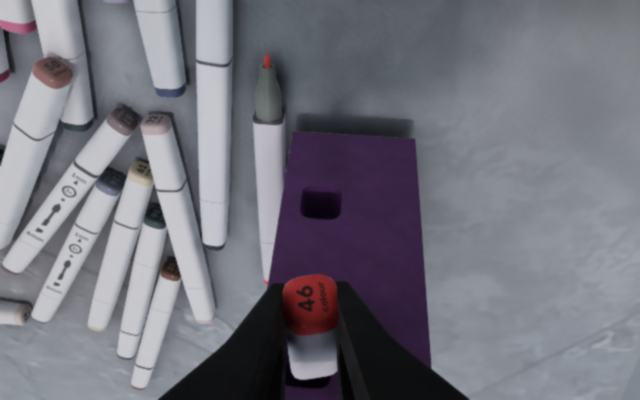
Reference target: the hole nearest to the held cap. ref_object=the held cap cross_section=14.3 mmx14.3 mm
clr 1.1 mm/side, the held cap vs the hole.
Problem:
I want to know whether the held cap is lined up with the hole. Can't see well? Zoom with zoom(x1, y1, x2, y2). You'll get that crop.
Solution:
zoom(220, 250, 370, 400)
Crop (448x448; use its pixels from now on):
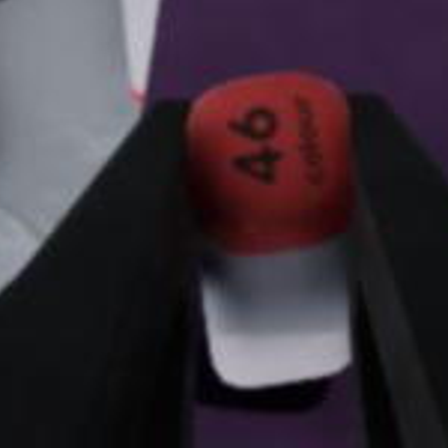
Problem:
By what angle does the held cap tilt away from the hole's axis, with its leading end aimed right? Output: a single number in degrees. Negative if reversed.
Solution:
0.7
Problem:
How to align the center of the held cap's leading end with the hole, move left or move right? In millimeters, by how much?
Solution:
2 mm left
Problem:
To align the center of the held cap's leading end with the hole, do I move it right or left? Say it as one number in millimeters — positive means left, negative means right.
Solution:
2
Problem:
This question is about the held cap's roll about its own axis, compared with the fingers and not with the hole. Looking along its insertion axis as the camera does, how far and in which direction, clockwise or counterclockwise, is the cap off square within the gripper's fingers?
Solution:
It's 7.2° counterclockwise off square in the fingers.
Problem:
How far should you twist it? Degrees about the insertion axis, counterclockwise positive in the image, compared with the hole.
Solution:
-13.1
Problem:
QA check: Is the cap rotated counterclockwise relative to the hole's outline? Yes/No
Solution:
Yes
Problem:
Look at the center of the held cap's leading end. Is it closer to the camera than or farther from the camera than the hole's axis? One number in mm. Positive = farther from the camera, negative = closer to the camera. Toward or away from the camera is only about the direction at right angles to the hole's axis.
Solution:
-2
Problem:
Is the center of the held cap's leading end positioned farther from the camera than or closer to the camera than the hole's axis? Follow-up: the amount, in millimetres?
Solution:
2 mm closer
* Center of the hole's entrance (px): (257, 331)
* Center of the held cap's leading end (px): (278, 308)
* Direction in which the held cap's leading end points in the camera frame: [0.00, 0.60, 0.80]
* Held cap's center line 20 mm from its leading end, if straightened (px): (277, 228)
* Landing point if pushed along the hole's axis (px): (278, 353)
